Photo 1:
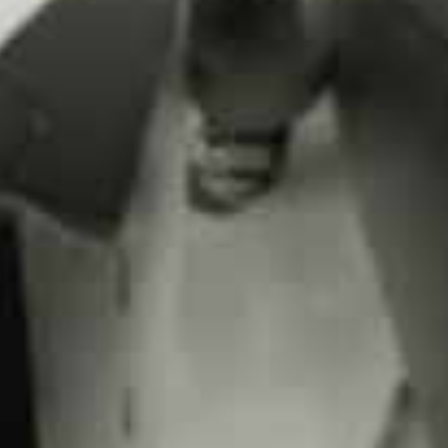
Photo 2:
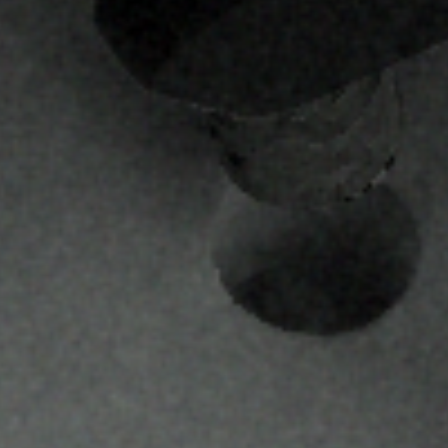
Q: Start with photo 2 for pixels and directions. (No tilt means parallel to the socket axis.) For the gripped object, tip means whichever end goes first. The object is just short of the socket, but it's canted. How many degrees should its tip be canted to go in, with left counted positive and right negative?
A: +12°
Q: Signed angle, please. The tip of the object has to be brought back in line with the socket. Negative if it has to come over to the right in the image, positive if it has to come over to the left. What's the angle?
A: 12°
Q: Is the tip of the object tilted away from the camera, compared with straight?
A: Yes
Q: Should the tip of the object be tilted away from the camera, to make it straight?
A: No
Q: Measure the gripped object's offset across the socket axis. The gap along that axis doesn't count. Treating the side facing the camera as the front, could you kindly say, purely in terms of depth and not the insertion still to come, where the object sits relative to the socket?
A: Behind it
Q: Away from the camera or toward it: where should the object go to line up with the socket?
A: Toward it
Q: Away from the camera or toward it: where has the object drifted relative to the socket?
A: Away from it
